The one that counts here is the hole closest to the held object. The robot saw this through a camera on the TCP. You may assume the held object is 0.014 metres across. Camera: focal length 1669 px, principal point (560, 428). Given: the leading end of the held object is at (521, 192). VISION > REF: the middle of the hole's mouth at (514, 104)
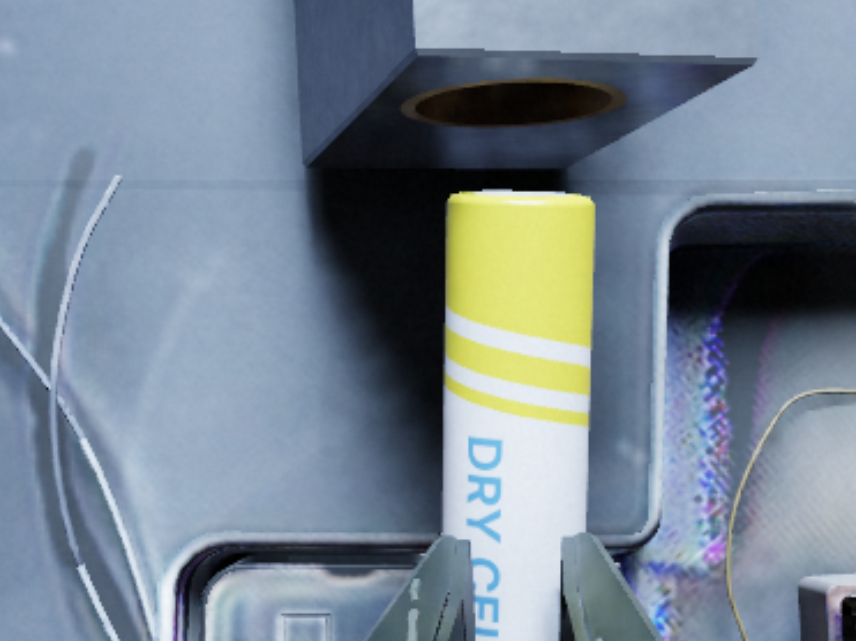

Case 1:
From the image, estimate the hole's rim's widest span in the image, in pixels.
197
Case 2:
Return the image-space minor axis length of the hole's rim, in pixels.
42
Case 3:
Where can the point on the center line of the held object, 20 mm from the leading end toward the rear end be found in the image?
(516, 402)
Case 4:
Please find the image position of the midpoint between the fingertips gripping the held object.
(512, 521)
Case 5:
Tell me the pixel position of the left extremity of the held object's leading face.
(446, 190)
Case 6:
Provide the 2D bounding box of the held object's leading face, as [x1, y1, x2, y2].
[446, 189, 594, 195]
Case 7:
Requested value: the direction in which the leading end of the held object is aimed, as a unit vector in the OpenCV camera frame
[0.03, -0.99, -0.17]
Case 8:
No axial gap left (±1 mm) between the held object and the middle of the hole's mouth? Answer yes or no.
no
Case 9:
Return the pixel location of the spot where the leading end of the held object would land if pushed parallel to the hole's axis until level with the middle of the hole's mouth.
(515, 85)
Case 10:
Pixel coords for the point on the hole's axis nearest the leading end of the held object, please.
(519, 206)
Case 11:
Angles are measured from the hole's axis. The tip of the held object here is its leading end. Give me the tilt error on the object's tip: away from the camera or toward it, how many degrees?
Toward the camera, 11°
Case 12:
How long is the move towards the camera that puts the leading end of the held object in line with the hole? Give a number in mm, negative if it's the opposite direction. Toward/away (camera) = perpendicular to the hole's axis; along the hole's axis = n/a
-8
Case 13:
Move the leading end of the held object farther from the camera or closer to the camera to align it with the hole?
farther
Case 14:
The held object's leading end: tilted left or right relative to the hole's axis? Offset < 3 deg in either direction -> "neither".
right
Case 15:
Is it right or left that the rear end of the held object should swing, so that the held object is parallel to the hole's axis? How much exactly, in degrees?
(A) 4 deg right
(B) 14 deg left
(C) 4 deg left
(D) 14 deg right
A
